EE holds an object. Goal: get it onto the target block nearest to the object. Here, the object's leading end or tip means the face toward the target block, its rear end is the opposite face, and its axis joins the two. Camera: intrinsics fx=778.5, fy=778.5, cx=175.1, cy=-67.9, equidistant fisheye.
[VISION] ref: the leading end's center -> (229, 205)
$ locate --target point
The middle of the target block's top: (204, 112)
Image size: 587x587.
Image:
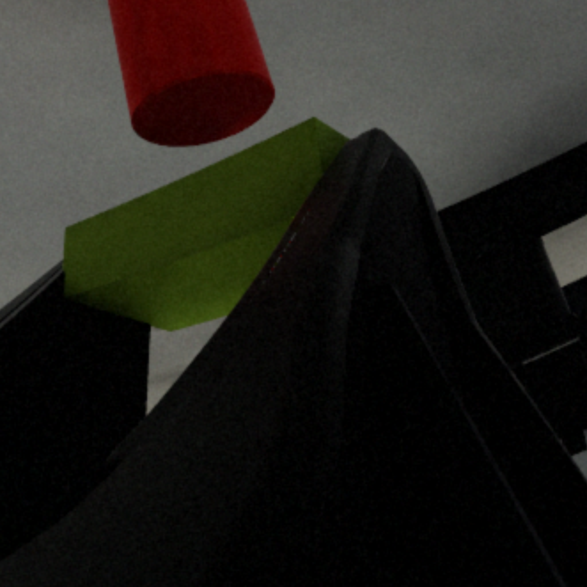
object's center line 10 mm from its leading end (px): (233, 263)
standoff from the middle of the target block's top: 16.4 mm
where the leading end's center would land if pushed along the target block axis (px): (206, 117)
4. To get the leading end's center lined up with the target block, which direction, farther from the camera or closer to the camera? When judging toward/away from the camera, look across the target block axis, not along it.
closer
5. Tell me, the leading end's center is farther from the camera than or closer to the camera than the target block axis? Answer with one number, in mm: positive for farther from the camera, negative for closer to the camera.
2.0
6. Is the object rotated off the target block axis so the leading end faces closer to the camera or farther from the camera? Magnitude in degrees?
farther, 5 degrees
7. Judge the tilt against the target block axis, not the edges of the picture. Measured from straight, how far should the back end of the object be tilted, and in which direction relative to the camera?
5°, away from the camera
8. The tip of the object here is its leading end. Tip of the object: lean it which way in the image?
Left
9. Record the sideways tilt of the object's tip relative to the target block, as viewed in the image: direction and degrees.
Right, 10°
